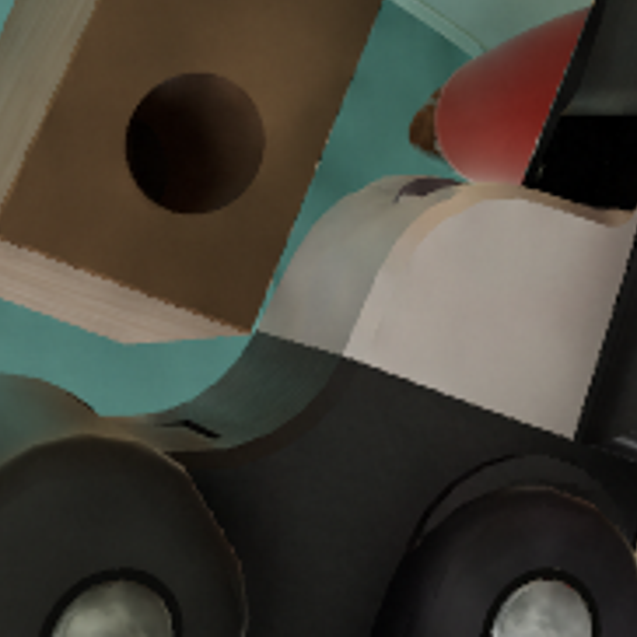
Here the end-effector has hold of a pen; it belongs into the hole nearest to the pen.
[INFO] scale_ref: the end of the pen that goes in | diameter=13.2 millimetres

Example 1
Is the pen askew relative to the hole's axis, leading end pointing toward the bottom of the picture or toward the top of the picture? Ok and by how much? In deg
1° up
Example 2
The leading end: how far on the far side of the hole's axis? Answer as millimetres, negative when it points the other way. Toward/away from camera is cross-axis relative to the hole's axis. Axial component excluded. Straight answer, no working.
+3
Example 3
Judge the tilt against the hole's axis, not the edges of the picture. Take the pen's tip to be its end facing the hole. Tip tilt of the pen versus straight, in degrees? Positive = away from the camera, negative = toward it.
+2°
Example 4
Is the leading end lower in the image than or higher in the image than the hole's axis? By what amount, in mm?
5 mm lower
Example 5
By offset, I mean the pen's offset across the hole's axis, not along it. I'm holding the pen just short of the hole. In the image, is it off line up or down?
down
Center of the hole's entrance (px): [196, 142]
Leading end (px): [431, 133]
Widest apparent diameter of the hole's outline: 144 px
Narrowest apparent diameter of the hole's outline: 137 px
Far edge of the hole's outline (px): [262, 123]
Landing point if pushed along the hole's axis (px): [236, 185]
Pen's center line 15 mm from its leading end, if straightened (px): [499, 114]
